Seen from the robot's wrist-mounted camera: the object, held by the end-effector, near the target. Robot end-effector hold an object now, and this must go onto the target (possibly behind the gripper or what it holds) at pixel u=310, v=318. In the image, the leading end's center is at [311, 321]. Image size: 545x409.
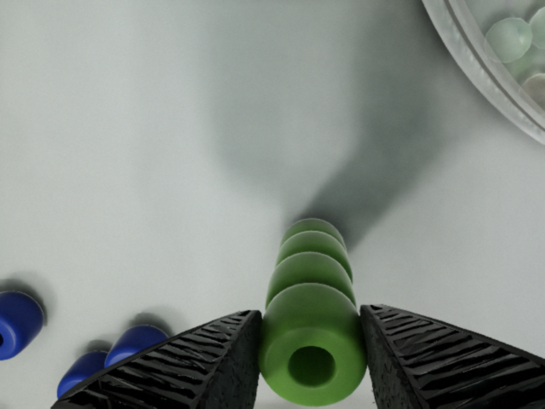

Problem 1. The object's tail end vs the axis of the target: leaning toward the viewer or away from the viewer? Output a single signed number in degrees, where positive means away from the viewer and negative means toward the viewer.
0
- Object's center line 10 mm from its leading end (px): [311, 343]
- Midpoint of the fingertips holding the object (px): [310, 320]
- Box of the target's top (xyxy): [266, 278, 355, 355]
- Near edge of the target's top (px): [309, 278]
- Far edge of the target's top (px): [312, 355]
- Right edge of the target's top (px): [355, 317]
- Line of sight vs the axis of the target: 34°
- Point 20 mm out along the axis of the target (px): [313, 365]
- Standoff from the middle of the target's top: 0.0016 m
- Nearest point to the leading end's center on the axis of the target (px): [311, 321]
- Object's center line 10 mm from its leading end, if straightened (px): [312, 343]
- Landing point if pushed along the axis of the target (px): [310, 317]
